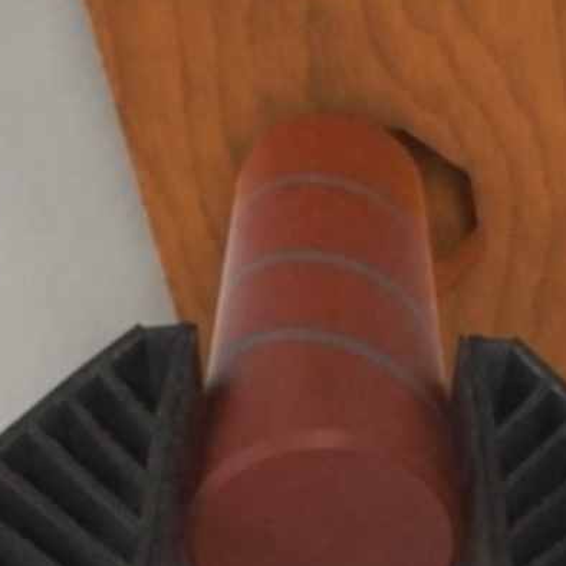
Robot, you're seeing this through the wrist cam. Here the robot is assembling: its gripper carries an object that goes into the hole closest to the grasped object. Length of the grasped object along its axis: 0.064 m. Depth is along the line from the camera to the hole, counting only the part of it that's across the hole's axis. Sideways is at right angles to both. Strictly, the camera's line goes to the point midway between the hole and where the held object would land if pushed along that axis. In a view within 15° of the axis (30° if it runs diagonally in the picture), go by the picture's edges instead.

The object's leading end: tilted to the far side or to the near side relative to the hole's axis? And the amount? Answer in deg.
Near side, 1°
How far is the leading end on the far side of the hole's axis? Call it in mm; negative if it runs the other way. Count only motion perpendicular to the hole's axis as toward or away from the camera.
-3
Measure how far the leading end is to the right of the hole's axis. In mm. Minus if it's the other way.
-8
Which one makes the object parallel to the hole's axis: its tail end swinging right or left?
Left
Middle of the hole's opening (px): (382, 224)
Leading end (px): (330, 195)
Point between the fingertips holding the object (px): (326, 409)
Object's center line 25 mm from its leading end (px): (328, 300)
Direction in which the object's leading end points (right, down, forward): [-0.05, -0.50, 0.86]
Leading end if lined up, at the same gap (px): (377, 238)
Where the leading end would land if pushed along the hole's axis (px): (336, 182)
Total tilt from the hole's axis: 12°
